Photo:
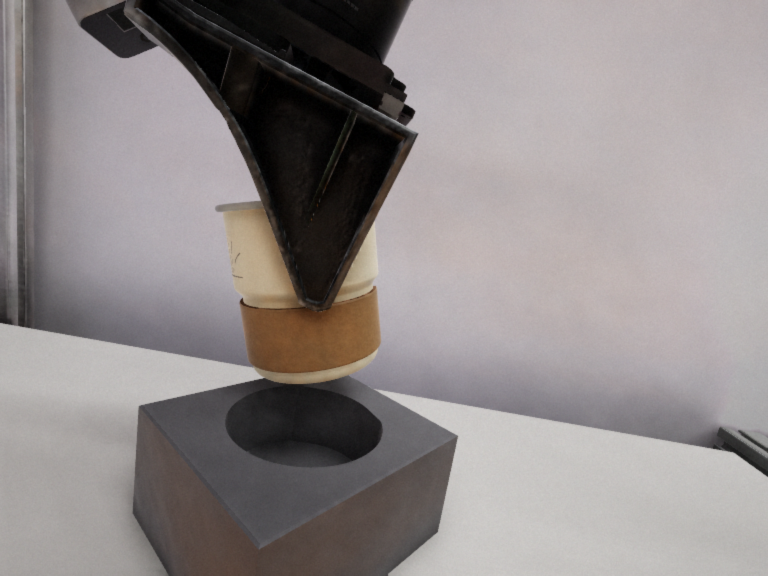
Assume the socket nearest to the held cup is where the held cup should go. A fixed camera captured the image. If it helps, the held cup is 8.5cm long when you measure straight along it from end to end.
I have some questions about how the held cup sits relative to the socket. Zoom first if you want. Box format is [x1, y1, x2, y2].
[150, 250, 440, 540]
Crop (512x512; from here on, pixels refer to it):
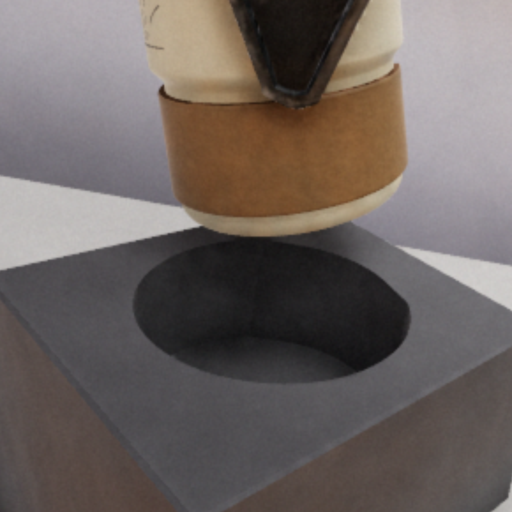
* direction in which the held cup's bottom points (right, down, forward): [0.07, 0.98, 0.20]
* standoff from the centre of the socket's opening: 17 mm
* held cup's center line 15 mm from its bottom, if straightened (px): (302, 148)

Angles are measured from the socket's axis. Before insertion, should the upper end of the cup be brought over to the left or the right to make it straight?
right

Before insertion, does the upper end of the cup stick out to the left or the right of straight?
left

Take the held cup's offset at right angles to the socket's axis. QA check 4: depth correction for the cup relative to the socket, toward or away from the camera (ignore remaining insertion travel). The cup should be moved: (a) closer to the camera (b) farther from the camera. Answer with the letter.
a

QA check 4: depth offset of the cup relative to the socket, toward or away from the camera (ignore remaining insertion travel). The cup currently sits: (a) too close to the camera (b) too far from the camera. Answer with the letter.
b
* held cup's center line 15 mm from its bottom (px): (290, 148)
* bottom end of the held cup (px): (295, 195)
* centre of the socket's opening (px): (277, 299)
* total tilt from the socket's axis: 13°
